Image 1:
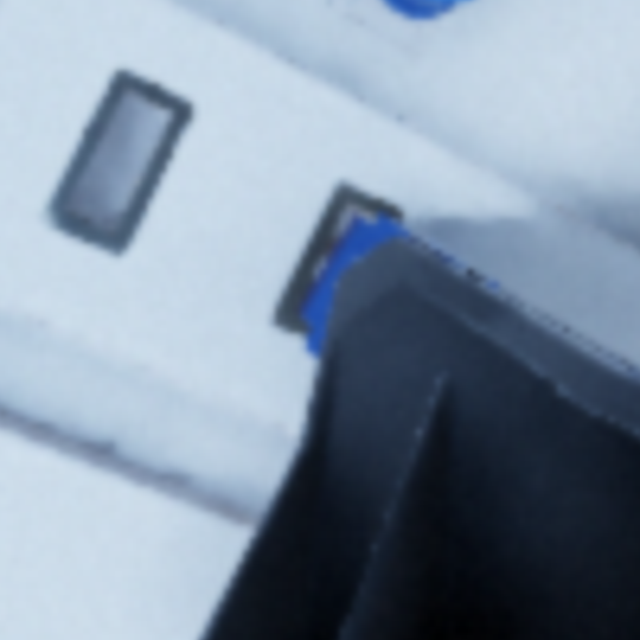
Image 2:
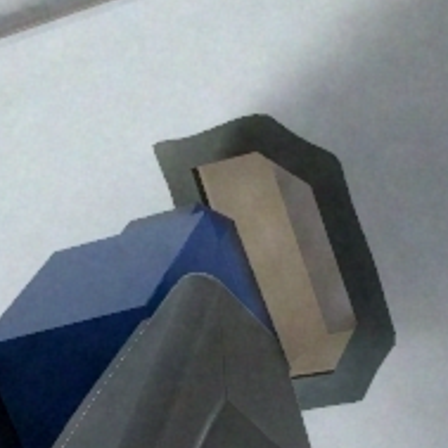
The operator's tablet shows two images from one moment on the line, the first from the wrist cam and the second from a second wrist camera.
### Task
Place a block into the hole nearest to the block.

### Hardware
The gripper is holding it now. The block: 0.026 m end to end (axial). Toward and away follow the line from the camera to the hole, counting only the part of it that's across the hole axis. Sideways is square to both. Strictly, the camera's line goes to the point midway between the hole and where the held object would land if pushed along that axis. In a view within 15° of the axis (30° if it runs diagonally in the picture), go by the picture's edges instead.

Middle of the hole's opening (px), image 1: (349, 272)
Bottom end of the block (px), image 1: (347, 273)
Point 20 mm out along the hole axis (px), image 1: (383, 286)
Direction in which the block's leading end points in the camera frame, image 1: [-0.45, -0.31, 0.84]
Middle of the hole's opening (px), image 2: (280, 267)
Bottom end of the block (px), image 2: (213, 306)
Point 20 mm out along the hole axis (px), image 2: (146, 357)
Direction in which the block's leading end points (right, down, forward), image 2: [0.33, -0.31, 0.89]
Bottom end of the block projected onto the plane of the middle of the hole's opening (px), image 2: (259, 276)
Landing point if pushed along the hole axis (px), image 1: (336, 268)
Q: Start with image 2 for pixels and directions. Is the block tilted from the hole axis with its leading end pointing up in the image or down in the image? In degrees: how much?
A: Up, 12.1°
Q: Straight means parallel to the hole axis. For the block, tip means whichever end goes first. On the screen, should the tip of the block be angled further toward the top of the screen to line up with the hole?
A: No
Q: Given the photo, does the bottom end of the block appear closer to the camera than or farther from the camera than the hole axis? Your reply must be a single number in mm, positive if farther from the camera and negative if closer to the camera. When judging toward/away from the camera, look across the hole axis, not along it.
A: 2
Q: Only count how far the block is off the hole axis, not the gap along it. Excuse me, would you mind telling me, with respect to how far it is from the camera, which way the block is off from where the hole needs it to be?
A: Too far from the camera
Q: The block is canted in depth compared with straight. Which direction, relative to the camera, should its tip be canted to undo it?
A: Toward the camera
